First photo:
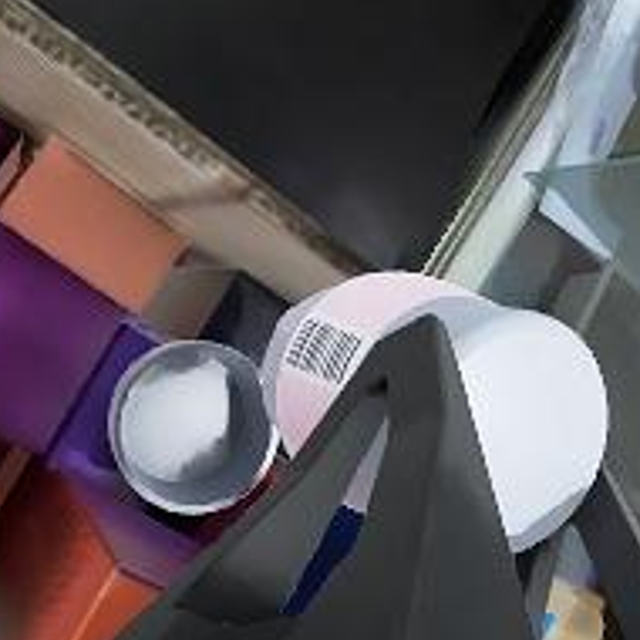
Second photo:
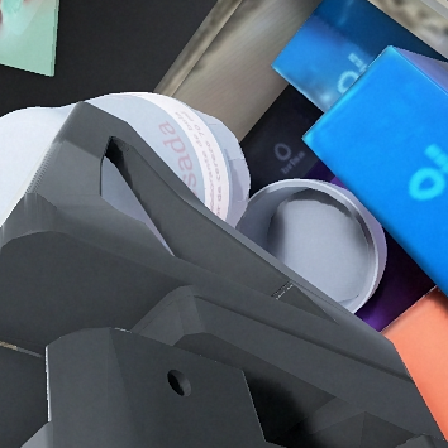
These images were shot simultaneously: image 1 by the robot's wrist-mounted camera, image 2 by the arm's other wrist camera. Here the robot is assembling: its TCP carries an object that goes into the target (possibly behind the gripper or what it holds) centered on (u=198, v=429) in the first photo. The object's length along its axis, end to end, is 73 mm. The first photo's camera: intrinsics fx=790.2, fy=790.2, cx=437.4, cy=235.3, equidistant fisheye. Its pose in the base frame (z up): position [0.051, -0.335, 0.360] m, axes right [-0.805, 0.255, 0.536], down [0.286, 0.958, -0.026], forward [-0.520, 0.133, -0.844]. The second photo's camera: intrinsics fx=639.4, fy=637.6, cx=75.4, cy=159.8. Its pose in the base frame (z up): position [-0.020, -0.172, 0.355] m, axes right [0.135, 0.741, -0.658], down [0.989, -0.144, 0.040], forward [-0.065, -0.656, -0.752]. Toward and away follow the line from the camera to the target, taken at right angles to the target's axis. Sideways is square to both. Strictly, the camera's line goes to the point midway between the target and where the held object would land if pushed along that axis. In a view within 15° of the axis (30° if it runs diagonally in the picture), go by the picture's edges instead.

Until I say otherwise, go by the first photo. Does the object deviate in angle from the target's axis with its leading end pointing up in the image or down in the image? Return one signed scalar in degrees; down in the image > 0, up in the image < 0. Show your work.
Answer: Leading end at [345, 373]
50 mm back along its center line: [450, 414]
If it were straight, that would be at [454, 404]
The difference has a component of 11.0 px down in the image
At about 4.97 px/mm, that's 11.0 / 4.97 = 2.2 mm
Its rear end leans asin(2.2 / 50) = 3° that way, so its leading end points up in the image
So: -3
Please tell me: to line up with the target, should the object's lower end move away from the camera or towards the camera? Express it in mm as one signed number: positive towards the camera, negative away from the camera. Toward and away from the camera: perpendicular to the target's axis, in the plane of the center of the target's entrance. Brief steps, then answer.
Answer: The first photo: leading end at [345, 373], target at [198, 429]
The second photo: leading end at [182, 179], target at [299, 252]
Let g be the gap along the axis, d the offset away from the first photo's camera, and s the offset downward in the first photo
s ≈ -31.8 mm
In the first photo it looks 21.3 mm out along the axis: 0.33 g + 0.93 d + 0.19 s = 21.3
In the second photo it looks 23.5 mm out along the axis: 0.41 g - 0.81 d - 0.42 s = 23.5
Solving: g = 48.7 mm, d = 12.1 mm
So: +12.1
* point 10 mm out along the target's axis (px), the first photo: [207, 436]
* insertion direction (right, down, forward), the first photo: [-0.54, 0.03, 0.84]
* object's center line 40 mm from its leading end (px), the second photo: [108, 192]
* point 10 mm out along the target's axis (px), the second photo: [288, 256]
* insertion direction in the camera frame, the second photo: [0.66, -0.04, 0.75]
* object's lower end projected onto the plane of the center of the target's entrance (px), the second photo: [251, 171]
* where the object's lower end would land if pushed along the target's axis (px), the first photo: [276, 352]
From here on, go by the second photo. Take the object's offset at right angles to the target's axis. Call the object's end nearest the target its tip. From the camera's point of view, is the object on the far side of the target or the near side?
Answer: The far side
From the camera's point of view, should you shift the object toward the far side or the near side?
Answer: The near side
